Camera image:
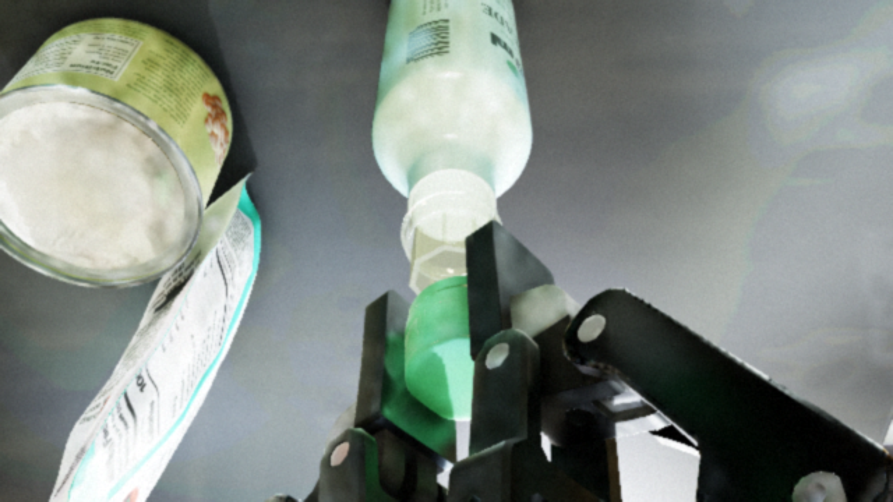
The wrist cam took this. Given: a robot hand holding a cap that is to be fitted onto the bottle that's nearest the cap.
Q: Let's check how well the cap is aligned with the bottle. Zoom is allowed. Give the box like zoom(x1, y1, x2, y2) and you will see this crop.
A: zoom(320, 160, 610, 450)
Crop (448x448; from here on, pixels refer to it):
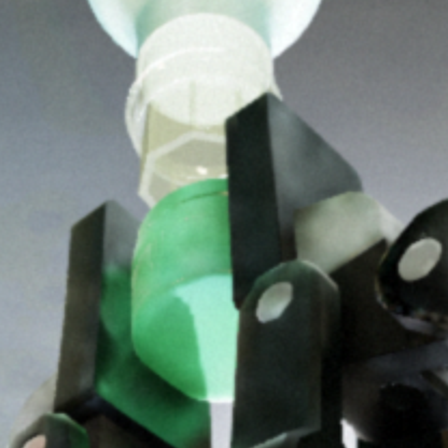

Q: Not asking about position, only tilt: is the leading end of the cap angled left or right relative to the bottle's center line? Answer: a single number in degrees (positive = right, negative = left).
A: 0

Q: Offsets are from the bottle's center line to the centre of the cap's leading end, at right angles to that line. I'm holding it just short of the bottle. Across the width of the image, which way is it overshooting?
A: To the right.

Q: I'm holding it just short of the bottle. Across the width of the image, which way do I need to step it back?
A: To the left.

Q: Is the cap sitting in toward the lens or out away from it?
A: in

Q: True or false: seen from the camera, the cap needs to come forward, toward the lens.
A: False

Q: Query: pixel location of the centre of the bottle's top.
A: (204, 184)

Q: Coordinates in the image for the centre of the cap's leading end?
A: (225, 246)

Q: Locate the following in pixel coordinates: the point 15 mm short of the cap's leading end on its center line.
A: (227, 322)

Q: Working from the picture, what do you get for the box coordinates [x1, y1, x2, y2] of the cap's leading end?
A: [137, 177, 314, 310]

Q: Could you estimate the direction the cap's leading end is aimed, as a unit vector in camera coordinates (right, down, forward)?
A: [0.00, -0.60, 0.80]

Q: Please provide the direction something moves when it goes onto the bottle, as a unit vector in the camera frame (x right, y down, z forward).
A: [0.00, -0.60, 0.80]

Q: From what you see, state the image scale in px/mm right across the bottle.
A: 6.5

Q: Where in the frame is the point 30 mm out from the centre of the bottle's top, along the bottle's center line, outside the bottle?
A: (205, 322)

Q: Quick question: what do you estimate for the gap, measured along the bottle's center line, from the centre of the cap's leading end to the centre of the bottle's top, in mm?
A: 19.5 mm

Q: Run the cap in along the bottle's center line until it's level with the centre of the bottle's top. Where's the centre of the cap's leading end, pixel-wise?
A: (223, 161)

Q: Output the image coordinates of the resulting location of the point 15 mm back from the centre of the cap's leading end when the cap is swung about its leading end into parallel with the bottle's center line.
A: (227, 322)

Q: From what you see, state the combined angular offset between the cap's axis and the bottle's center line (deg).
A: 0°
